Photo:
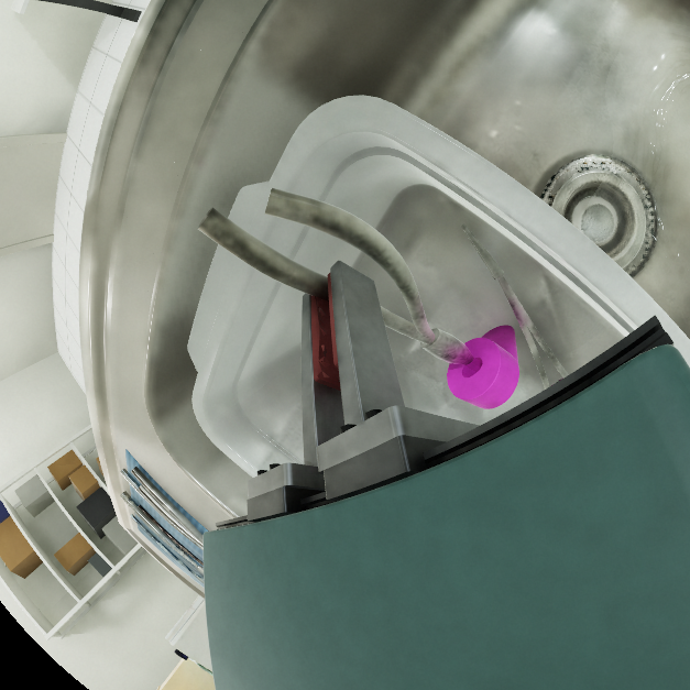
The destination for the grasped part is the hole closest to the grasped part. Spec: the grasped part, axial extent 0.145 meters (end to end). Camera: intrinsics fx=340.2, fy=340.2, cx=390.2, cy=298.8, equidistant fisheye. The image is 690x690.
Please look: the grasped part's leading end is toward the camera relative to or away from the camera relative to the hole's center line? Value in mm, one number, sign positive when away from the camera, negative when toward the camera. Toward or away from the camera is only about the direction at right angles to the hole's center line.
4
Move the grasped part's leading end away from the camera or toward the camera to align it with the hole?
Toward
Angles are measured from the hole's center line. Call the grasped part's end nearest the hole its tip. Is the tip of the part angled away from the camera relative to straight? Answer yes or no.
yes
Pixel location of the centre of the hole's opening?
[472, 367]
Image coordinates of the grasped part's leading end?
[468, 360]
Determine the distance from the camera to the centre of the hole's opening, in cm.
18.5 cm
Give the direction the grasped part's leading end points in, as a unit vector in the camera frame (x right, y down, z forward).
[0.69, 0.42, 0.58]
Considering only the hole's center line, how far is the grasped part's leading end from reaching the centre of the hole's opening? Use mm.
1 mm
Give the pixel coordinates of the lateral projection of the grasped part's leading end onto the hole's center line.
[470, 366]
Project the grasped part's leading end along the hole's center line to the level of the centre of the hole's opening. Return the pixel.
[469, 360]
